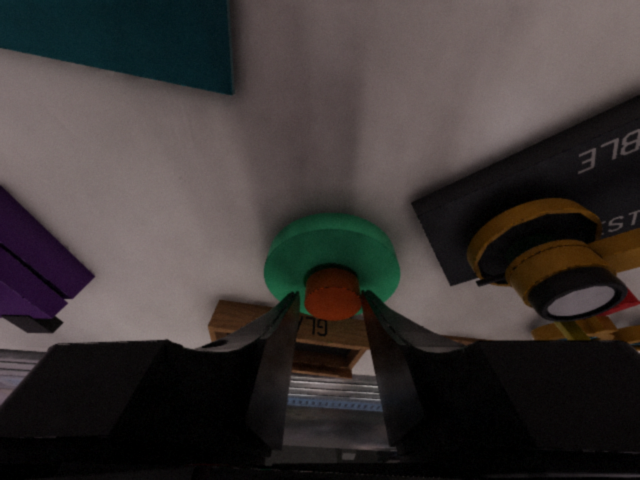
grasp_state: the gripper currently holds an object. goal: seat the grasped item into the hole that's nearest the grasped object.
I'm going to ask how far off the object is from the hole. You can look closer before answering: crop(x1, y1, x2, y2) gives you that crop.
crop(270, 220, 390, 340)
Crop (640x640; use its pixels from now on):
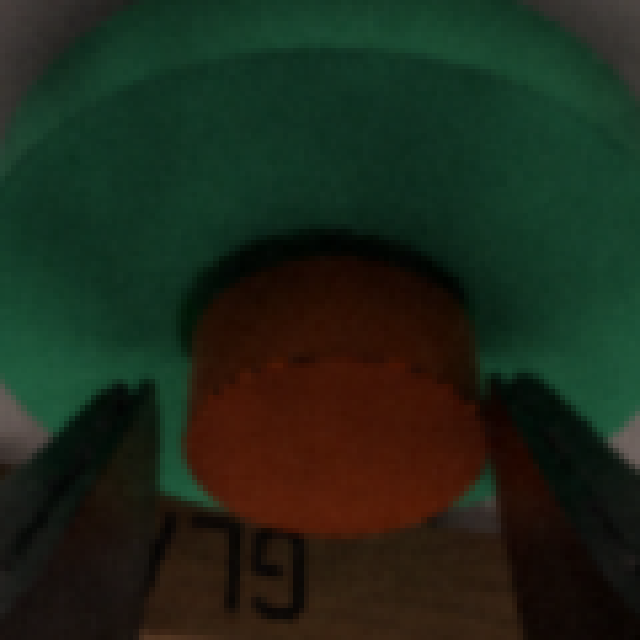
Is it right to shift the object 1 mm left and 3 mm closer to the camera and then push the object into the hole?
Yes. It's already straight, so go ahead.
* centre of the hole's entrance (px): [325, 333]
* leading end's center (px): [333, 353]
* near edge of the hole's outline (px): [325, 230]
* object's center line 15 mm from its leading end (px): [335, 454]
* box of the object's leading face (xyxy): [192, 255, 475, 437]
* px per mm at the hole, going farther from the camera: 5.1
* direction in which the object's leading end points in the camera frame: [0.02, -0.64, 0.77]
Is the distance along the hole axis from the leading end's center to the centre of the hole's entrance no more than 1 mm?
yes
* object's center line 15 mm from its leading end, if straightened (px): [333, 456]
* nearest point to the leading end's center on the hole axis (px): [325, 337]
